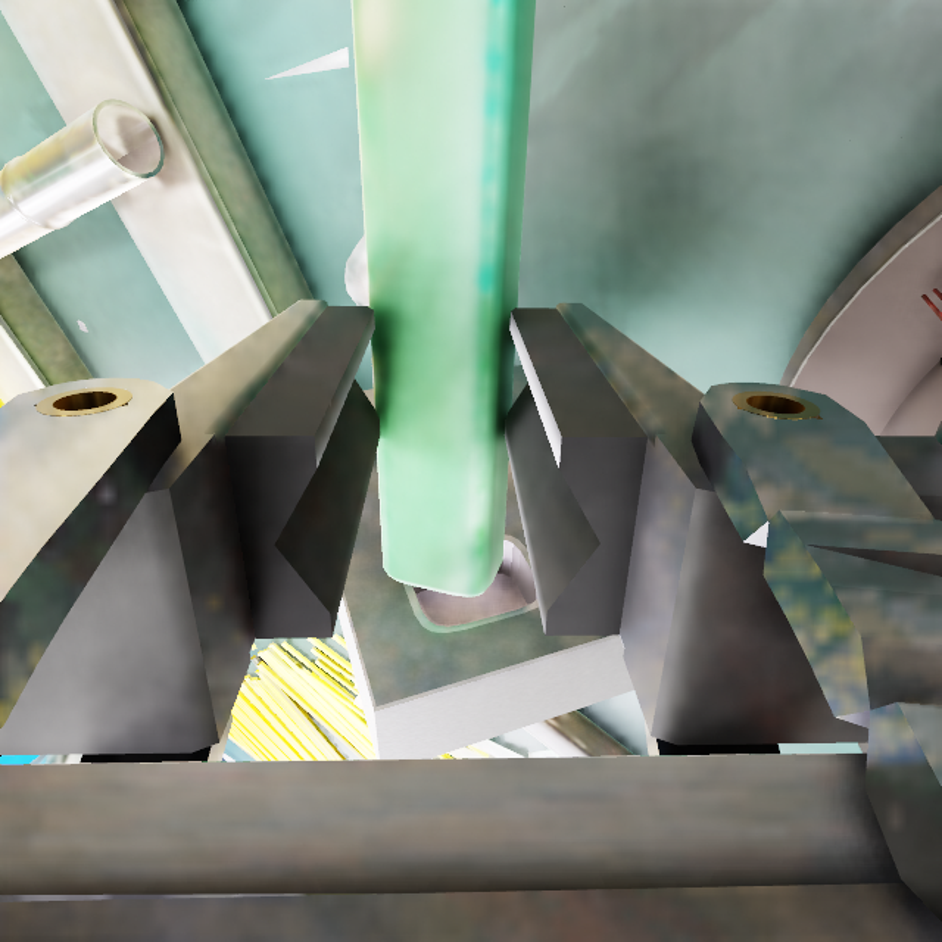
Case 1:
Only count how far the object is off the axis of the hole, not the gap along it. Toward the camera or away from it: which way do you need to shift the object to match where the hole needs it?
Away
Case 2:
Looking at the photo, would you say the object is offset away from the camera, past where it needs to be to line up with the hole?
No
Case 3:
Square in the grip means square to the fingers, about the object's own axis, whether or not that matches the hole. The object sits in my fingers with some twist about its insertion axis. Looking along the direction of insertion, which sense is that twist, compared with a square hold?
Clockwise
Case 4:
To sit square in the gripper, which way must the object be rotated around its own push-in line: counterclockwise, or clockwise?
It must be rotated counterclockwise, by 20 degrees.
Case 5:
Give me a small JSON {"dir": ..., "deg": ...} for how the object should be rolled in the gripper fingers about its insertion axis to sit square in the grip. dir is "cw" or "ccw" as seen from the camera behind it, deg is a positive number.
{"dir": "ccw", "deg": 20}
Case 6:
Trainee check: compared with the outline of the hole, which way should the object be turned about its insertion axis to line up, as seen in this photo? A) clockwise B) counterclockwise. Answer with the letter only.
B
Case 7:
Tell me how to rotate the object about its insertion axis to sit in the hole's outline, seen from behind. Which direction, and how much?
Counterclockwise, 39 degrees
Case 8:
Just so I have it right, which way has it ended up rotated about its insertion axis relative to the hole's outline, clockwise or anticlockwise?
Clockwise
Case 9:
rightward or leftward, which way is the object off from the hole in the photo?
leftward
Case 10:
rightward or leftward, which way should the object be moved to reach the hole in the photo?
rightward
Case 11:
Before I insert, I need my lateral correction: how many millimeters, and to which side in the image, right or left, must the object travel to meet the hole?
6.2 mm, right
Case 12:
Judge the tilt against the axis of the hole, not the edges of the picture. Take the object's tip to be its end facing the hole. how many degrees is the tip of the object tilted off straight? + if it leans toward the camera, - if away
+10°
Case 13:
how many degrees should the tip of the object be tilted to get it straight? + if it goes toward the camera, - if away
-10°
